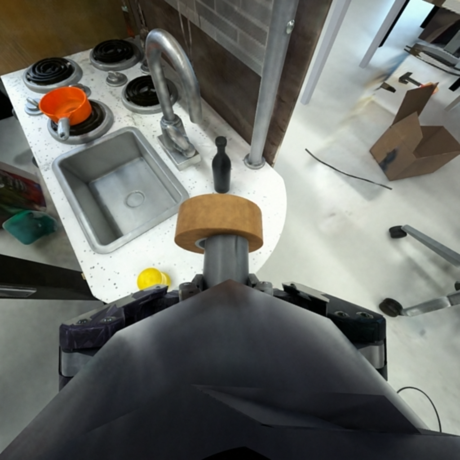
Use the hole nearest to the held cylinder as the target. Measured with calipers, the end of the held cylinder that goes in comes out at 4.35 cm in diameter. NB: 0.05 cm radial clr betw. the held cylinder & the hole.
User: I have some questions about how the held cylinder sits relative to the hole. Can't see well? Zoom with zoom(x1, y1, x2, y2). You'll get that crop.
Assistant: zoom(170, 190, 290, 310)
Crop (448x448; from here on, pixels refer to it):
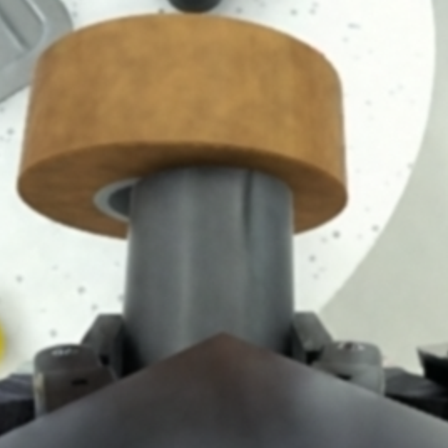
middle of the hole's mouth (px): [184, 205]
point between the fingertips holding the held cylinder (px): [207, 351]
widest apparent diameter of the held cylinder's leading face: 161 px
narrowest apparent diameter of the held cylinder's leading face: 52 px
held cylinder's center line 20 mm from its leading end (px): [210, 266]
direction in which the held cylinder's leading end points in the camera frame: [0.01, -0.92, 0.38]
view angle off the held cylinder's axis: 71.1°
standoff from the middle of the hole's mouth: 0.15 cm
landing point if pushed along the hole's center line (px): [212, 188]

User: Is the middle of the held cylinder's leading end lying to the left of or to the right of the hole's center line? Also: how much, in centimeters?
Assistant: 0.78 cm right

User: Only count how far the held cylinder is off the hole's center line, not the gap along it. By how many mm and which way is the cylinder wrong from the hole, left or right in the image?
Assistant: 7.8 mm right

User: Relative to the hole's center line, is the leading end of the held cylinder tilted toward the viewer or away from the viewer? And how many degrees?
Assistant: 0.3° away

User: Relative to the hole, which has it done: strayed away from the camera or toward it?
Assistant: toward
